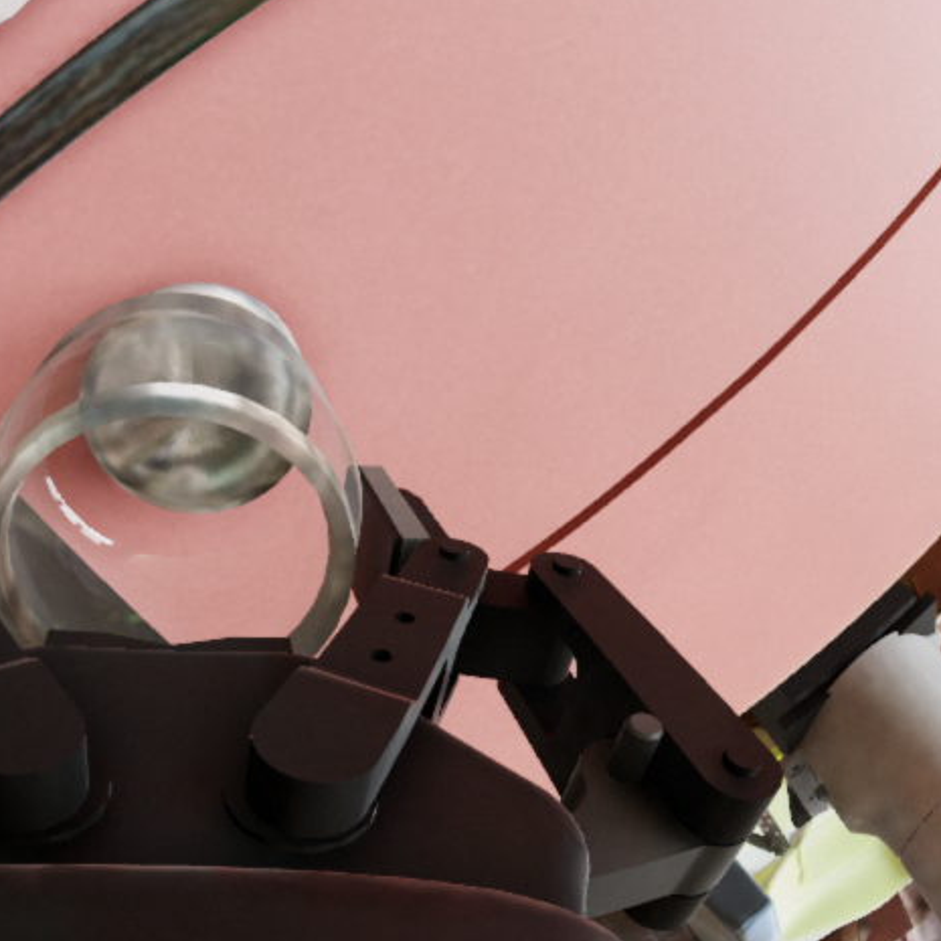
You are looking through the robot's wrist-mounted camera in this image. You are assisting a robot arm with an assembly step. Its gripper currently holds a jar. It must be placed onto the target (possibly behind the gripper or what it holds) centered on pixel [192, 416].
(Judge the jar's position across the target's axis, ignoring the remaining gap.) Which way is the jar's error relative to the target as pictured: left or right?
Left
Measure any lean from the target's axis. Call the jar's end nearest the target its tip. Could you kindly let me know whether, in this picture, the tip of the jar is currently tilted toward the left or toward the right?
The tip is tilted toward the left.
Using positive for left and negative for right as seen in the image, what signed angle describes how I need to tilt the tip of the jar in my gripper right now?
-4°
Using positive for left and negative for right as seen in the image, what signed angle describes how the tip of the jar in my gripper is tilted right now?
4°
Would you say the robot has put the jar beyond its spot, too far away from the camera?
No
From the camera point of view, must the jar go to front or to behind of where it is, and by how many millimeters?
To behind, 4.1 mm
